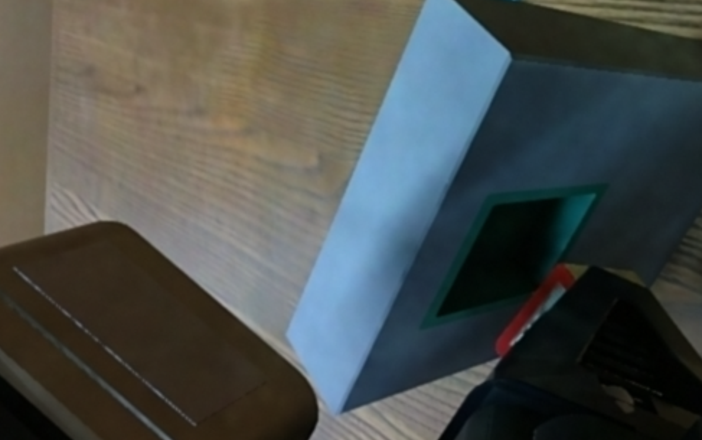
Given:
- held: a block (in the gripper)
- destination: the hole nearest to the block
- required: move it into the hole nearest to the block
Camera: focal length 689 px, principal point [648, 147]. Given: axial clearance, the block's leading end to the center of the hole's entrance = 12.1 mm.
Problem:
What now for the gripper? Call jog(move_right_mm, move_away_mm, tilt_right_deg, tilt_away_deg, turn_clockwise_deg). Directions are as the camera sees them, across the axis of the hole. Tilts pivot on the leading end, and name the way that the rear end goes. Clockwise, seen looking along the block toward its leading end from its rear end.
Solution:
jog(-0.2, -16.5, 6, 6, -10)
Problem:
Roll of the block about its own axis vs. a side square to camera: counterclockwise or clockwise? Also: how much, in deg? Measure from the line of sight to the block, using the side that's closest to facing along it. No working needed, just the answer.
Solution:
Counterclockwise, 31.1°
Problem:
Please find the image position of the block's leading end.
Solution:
[565, 304]
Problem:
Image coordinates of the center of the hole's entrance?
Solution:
[519, 252]
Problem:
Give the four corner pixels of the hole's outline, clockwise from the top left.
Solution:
[493, 204], [596, 193], [540, 290], [434, 317]
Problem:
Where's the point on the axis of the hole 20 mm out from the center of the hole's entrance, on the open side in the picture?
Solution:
[567, 307]
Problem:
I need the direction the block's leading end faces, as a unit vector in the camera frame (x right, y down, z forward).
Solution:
[-0.57, -0.61, 0.56]
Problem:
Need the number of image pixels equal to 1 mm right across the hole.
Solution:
4.1
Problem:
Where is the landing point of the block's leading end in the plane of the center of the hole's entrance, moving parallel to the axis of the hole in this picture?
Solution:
[538, 273]
